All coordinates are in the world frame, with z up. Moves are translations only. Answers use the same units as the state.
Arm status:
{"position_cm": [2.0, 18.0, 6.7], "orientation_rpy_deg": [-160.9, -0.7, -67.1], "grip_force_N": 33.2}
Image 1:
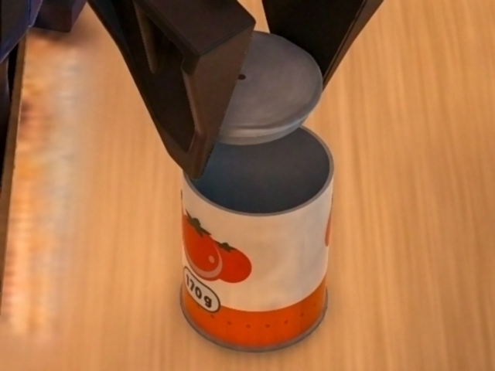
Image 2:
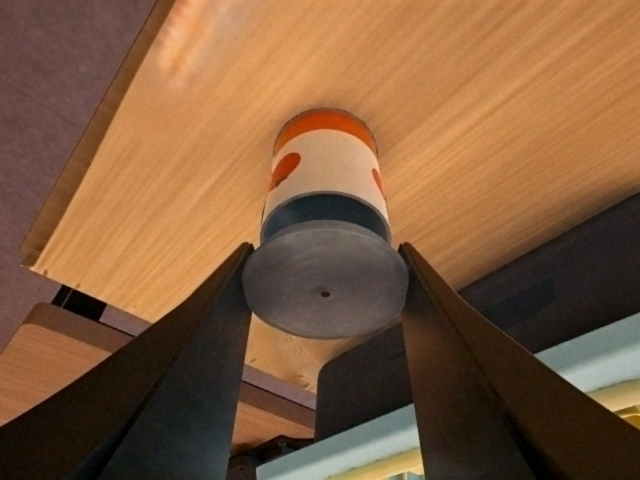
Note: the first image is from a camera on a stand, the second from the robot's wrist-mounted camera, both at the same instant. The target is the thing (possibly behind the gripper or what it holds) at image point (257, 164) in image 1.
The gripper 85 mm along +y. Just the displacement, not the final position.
[0.0, 8.5, 0.0]
